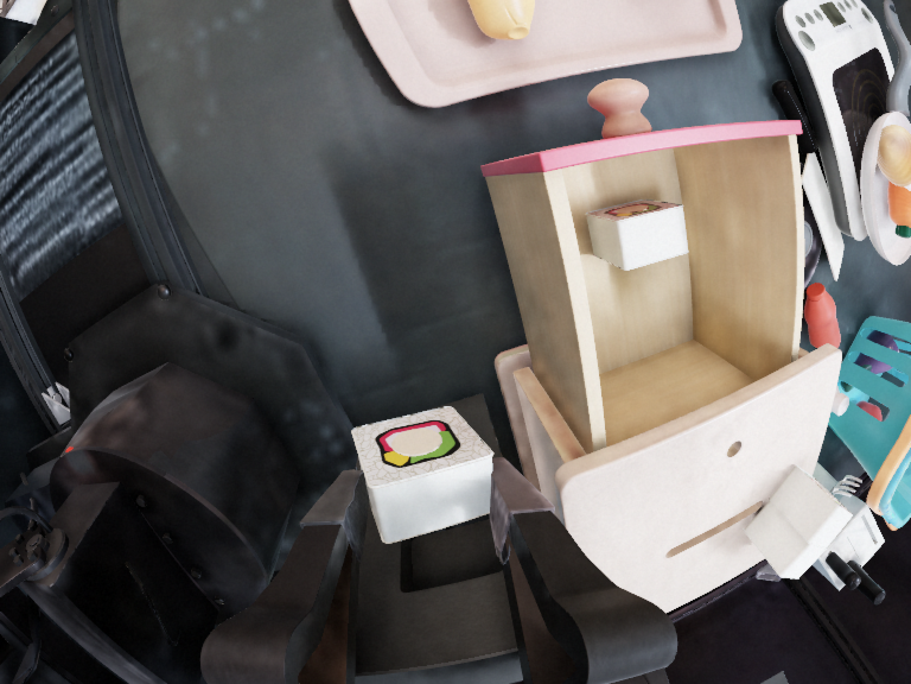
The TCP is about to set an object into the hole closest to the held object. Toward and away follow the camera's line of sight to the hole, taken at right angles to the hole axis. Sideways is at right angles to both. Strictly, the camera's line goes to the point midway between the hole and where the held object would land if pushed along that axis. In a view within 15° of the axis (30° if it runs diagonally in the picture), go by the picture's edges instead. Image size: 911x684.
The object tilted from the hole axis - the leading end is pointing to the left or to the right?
left

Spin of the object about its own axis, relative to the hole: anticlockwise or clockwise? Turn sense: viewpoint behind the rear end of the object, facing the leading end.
anticlockwise

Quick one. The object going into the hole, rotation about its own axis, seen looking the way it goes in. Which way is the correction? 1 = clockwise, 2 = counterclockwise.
1

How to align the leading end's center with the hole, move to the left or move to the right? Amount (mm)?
left, 0.1 mm

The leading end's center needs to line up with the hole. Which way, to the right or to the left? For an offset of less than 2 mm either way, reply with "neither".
neither

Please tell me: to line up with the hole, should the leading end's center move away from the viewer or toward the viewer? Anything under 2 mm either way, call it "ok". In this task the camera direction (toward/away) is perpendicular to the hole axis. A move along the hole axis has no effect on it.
ok

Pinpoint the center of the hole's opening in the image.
(447, 543)

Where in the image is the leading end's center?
(424, 495)

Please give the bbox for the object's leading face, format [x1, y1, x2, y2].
[361, 455, 499, 546]

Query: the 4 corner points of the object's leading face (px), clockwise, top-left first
(361, 479), (455, 455), (499, 511), (383, 546)

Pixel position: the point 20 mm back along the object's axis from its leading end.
(417, 446)

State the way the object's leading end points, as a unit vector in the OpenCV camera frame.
[0.08, 0.95, 0.30]

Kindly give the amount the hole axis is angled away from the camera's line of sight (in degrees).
41.2 degrees

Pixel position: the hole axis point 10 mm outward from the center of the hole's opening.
(439, 527)

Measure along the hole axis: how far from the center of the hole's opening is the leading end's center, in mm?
27.4 mm

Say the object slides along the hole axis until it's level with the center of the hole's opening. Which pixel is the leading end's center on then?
(448, 543)

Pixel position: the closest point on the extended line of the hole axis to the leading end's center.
(424, 495)

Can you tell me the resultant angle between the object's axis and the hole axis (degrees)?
13.1 degrees
